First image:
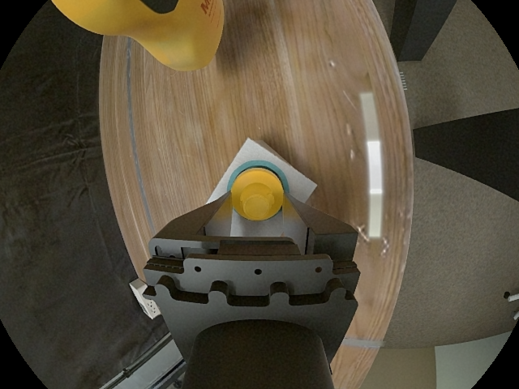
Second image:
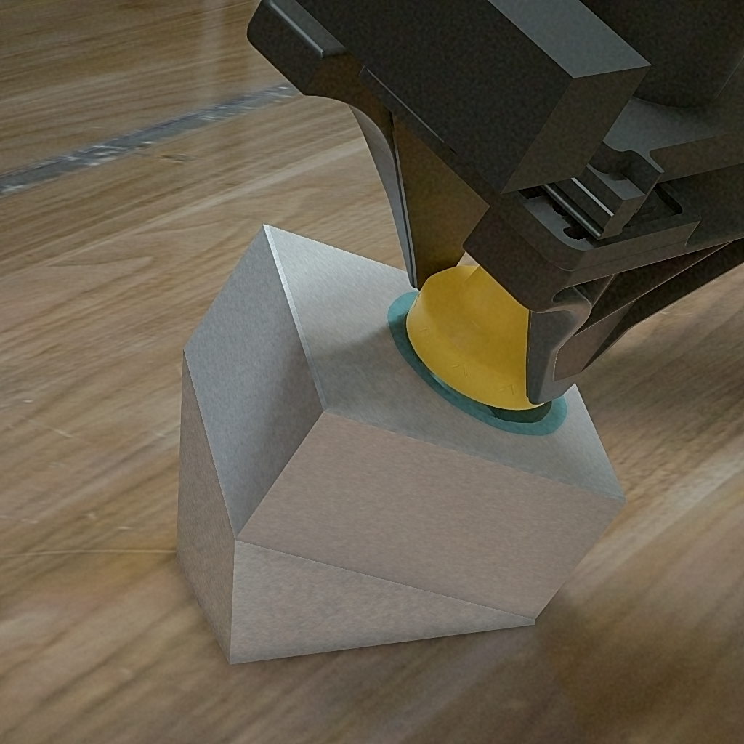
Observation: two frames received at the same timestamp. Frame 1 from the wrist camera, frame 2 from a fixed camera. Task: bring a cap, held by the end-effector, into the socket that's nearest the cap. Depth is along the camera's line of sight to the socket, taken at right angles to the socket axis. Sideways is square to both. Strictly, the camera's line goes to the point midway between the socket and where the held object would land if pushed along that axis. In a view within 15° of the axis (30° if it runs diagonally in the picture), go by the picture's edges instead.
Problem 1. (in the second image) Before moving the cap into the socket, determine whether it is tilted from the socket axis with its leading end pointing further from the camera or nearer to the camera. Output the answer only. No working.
Further

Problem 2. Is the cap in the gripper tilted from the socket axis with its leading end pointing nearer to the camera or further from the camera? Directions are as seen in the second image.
Further

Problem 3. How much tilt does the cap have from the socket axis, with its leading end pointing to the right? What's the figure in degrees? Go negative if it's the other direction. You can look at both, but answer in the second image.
4

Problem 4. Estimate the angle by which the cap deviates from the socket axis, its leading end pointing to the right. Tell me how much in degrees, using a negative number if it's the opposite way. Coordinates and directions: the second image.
4

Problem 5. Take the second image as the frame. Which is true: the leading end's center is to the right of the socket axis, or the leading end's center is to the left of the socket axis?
Left

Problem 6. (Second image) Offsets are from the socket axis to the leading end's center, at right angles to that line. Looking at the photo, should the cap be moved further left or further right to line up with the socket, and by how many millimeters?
Further right, 0.8 mm
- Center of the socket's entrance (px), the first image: [258, 191]
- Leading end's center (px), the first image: [257, 192]
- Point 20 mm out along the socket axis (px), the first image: [258, 196]
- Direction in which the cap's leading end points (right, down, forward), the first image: [0.00, -0.33, 0.94]
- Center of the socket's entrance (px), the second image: [477, 362]
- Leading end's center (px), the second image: [482, 350]
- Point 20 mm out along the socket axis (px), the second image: [521, 301]
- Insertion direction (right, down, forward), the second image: [-0.50, 0.72, 0.48]
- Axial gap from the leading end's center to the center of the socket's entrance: 3.2 mm
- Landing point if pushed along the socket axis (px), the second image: [475, 360]
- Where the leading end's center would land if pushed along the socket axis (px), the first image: [257, 191]

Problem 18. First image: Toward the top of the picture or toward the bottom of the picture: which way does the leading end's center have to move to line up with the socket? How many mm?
Up, 0.4 mm

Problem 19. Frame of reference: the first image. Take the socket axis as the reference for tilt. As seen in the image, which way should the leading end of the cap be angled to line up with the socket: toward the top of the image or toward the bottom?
bottom

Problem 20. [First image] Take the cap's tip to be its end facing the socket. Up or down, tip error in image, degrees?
Up 8°
